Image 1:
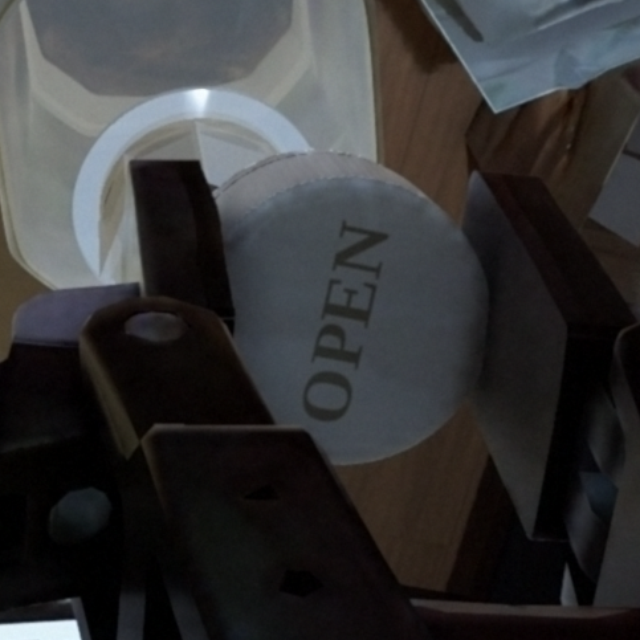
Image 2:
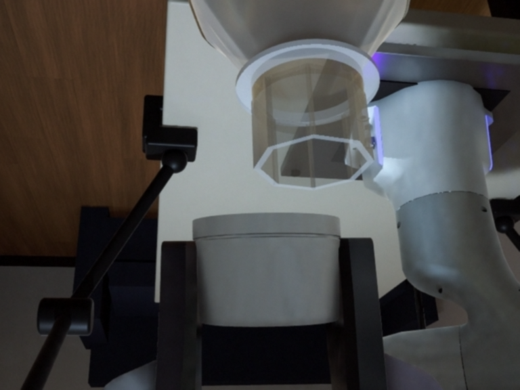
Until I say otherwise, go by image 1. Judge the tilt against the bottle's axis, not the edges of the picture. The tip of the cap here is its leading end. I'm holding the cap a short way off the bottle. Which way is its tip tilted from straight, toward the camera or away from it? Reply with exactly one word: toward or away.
away

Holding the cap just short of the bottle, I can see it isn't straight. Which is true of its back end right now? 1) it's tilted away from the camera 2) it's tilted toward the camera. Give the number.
2

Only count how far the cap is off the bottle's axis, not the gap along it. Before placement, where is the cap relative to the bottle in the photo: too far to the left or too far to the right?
It's too far to the right.

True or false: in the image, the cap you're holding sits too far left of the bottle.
False

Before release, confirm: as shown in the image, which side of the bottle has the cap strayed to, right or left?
Right

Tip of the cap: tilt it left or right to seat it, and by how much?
Right by 5°
